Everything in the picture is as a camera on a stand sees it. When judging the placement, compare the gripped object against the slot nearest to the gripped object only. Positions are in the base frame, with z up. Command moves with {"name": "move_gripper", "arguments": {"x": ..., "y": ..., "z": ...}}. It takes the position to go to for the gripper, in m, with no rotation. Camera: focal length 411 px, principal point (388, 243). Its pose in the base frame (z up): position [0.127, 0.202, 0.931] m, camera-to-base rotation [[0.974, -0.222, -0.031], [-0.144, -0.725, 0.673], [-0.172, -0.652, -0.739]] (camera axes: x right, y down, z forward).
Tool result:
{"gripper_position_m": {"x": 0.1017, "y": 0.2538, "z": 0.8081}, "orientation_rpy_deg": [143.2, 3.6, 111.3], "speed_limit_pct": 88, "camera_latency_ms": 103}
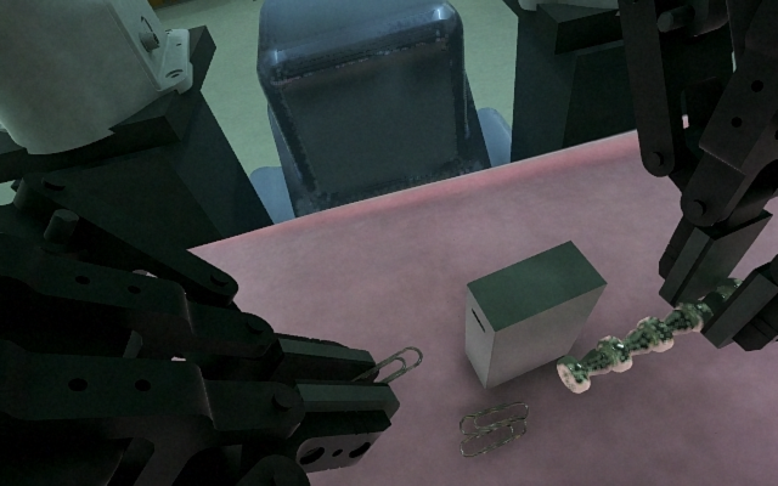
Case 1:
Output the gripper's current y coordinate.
0.2538 m
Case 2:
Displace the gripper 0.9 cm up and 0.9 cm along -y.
{"name": "move_gripper", "arguments": {"x": 0.1017, "y": 0.2448, "z": 0.8171}}
